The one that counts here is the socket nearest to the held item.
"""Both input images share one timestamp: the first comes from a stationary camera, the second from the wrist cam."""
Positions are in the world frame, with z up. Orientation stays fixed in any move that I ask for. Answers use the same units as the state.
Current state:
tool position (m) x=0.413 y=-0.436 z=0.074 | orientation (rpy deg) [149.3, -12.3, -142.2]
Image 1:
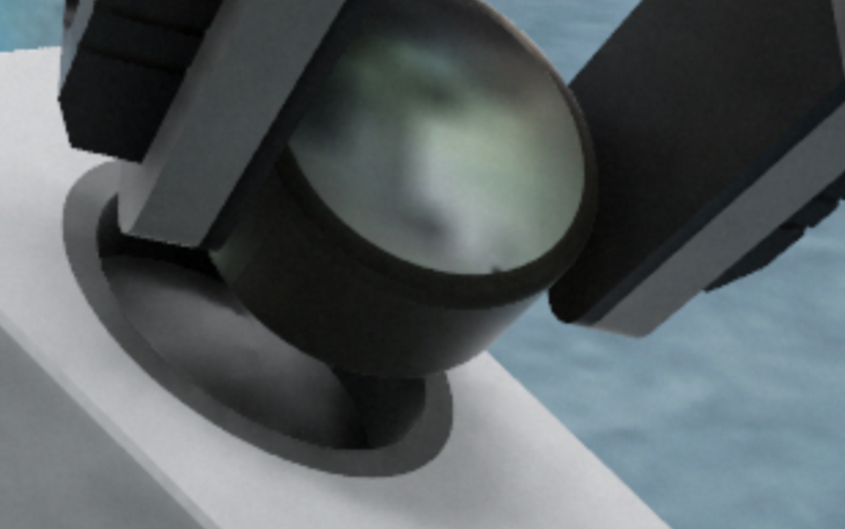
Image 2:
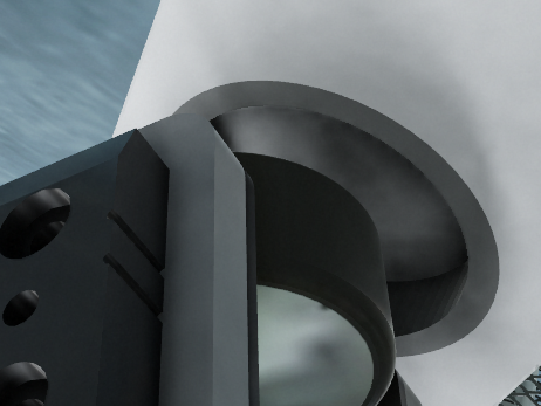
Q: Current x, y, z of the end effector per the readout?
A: x=0.413 y=-0.436 z=0.074
